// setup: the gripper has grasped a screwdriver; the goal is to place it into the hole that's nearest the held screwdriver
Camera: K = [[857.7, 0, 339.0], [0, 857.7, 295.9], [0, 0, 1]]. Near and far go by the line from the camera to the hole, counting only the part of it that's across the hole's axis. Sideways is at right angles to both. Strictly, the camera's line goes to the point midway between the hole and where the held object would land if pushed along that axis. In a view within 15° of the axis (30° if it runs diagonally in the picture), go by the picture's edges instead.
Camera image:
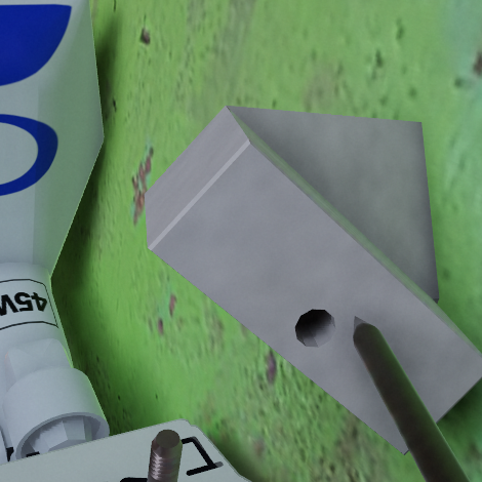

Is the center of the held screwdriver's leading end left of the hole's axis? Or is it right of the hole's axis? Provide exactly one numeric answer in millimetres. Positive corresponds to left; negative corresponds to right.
-8.4
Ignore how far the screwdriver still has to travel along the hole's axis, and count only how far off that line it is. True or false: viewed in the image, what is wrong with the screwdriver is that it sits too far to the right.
True
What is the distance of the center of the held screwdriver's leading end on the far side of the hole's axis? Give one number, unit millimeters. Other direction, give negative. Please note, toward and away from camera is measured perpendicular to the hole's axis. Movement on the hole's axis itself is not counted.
-0.2
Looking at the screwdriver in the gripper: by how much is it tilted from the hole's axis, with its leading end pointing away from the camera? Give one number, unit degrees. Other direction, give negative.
-5.4
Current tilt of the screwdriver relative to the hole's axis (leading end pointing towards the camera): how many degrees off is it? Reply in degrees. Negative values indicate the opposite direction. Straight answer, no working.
5.4
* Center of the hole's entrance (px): (315, 328)
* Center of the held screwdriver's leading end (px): (354, 315)
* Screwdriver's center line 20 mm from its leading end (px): (381, 364)
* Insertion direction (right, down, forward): [-0.22, -0.35, 0.91]
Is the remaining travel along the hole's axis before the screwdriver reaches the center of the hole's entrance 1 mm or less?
No
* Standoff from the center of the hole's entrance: 4.7 mm
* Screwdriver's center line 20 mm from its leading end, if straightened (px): (379, 355)
